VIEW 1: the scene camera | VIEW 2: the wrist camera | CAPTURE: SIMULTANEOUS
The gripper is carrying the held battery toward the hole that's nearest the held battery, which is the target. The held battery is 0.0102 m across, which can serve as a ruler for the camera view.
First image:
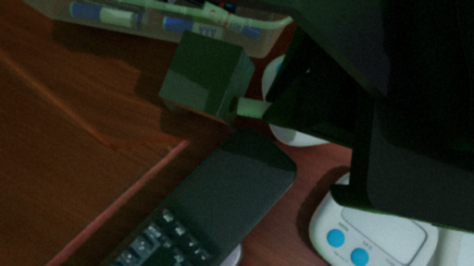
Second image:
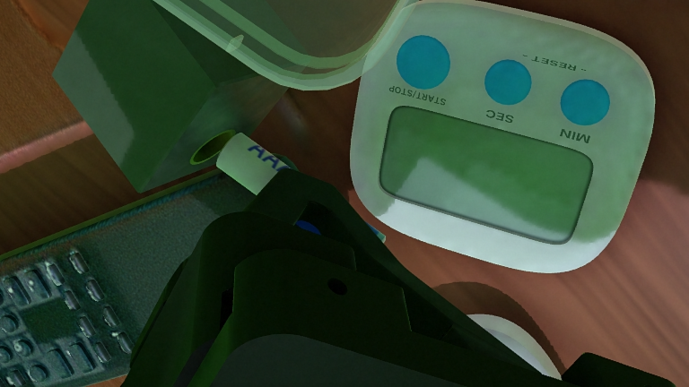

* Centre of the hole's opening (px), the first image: (232,104)
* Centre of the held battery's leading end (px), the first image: (237,105)
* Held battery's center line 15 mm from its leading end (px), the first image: (262,109)
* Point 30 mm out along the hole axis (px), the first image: (281,121)
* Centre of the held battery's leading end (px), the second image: (227,148)
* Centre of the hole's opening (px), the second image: (213,147)
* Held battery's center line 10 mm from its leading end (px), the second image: (260,172)
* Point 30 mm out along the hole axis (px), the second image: (286,244)
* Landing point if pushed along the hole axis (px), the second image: (223,142)
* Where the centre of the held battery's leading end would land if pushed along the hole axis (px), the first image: (234,104)

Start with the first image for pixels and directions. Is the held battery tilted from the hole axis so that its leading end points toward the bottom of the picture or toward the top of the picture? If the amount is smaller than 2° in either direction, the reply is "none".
Down

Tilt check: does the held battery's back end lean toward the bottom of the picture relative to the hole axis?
No

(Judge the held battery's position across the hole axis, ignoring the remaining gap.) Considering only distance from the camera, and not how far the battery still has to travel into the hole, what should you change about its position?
Move it closer to the camera

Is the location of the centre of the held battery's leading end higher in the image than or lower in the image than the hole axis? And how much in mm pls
Higher, 0.4 mm

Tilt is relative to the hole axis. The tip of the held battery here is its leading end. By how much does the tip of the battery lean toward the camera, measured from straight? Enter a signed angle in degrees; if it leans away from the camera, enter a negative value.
13°

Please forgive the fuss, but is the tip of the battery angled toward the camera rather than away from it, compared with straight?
Yes

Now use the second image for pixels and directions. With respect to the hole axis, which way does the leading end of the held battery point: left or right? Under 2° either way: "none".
Left

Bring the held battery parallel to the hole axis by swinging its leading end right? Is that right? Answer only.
Yes

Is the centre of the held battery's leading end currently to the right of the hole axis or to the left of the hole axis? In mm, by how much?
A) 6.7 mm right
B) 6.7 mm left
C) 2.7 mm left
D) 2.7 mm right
D

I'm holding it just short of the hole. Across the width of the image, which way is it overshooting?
To the right.
